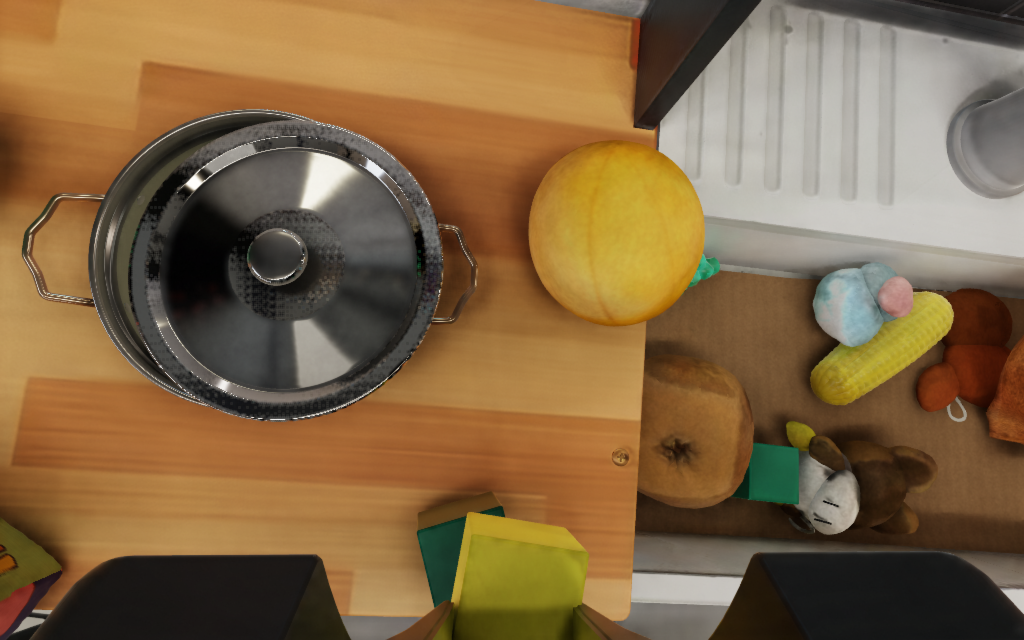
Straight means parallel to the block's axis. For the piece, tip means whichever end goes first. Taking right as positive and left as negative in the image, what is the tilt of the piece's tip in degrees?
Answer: 2°
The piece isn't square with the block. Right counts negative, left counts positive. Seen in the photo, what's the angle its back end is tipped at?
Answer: 2°
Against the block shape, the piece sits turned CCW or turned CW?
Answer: CW
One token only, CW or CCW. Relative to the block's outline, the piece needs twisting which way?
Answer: CCW
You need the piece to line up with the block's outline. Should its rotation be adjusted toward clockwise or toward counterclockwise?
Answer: It should be adjusted toward counterclockwise.
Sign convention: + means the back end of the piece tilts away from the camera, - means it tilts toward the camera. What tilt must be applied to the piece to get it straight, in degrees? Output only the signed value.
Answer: +2
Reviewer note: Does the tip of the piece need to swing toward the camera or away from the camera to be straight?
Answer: The tip needs to swing 2° toward the camera.
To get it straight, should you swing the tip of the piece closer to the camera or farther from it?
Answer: closer
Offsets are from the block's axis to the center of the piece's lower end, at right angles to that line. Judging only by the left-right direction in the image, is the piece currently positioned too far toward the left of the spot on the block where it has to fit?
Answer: No
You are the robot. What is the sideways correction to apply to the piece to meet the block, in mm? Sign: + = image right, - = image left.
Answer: -9.8 mm
